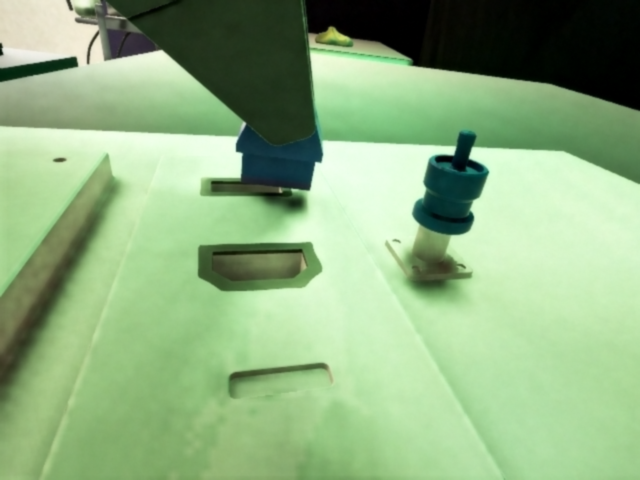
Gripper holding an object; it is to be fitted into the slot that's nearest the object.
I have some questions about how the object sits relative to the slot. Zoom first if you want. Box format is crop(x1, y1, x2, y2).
crop(150, 60, 380, 290)
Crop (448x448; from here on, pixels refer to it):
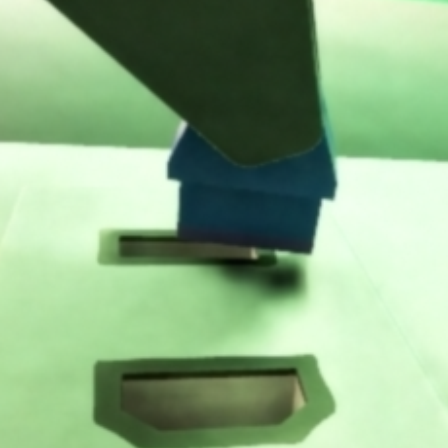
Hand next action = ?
Swing the object's upper end 10.3° away from the camera, pivoting on its lower end. Twist it 10.2° counterclockwise, as seen from its upper end. Move the object 8.0 mm left and 2.7 mm away from the camera. Then slide it straight in.
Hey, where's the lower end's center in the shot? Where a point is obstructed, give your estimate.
[246, 234]
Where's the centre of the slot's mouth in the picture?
[188, 246]
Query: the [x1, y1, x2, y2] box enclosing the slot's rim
[117, 235, 259, 258]
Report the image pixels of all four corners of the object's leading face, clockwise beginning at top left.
[182, 213], [311, 229], [312, 256], [176, 239]
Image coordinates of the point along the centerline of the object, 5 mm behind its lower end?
[249, 202]
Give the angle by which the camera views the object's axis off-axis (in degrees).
57.1
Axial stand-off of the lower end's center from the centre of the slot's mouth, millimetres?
3.6 mm
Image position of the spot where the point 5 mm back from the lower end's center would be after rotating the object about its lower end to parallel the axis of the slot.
[248, 199]
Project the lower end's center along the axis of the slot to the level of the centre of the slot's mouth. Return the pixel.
[245, 257]
